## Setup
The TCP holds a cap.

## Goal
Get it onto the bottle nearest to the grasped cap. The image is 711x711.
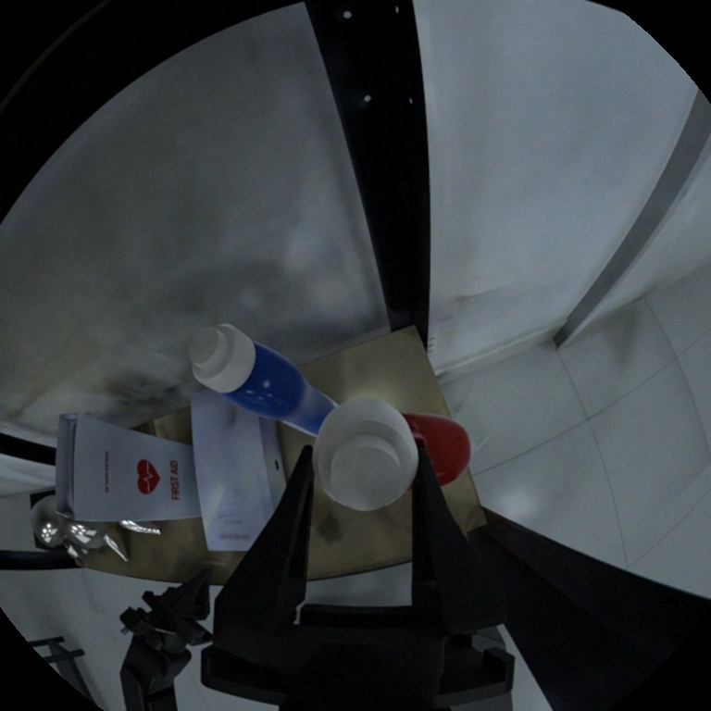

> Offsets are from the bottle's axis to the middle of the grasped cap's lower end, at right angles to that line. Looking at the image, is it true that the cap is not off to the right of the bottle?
Yes
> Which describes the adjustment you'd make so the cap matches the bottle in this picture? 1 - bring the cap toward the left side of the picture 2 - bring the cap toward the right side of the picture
2
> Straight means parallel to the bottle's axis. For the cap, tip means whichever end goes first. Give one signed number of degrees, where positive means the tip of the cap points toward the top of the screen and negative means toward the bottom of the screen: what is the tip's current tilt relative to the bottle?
27
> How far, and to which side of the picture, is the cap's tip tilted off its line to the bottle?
9° to the left
